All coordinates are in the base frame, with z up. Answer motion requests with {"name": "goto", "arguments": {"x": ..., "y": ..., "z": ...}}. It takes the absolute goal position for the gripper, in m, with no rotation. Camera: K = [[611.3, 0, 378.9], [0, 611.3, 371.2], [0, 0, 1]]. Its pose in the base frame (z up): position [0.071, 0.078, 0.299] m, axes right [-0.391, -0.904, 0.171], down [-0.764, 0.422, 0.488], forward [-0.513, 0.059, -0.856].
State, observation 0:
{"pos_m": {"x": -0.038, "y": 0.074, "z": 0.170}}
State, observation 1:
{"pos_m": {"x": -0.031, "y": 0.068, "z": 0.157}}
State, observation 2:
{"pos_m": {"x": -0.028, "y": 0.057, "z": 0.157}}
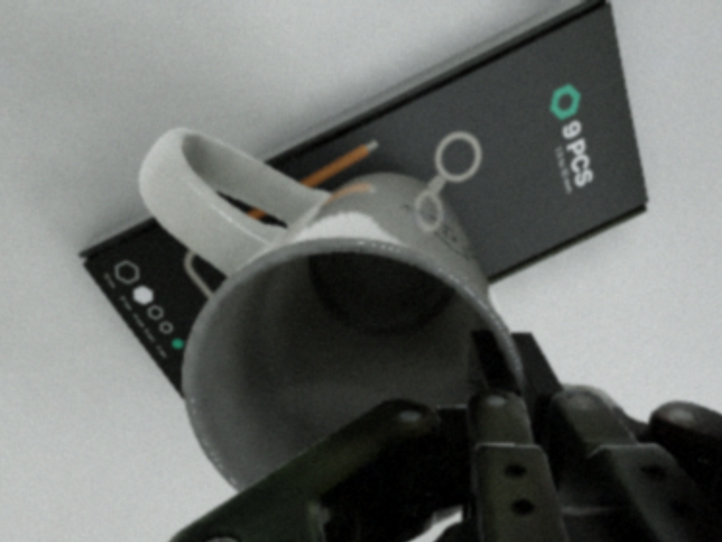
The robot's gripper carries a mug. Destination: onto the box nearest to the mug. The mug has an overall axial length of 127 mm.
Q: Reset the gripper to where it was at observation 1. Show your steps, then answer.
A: Now at {"x": -0.028, "y": 0.057, "z": 0.157}
Move by {"x": -0.003, "y": 0.011, "z": 0.000}
x: -0.028 - 0.003 = -0.031
y: 0.057 + 0.011 = 0.068
z: 0.157 + 0.000 = 0.157
=> {"name": "goto", "arguments": {"x": -0.031, "y": 0.068, "z": 0.157}}
